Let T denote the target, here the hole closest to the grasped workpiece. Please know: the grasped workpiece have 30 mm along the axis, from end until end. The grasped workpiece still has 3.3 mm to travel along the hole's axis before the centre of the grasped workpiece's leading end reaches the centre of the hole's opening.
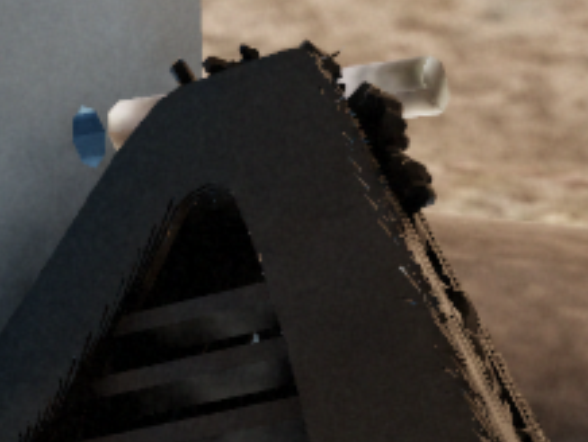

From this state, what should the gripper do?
Swing the grasped workpiece's back end 2.6° farther from the camera, pivoting on its leading end. Then slide it straight in.
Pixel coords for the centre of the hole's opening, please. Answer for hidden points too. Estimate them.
(89,136)
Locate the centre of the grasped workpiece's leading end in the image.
(120,128)
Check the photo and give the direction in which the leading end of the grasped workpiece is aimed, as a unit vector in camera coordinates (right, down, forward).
[-0.85, 0.18, 0.50]
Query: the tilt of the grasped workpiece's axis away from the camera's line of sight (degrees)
56.4°
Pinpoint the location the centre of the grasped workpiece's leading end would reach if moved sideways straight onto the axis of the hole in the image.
(121,131)
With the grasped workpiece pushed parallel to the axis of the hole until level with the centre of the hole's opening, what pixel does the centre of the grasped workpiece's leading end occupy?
(88,133)
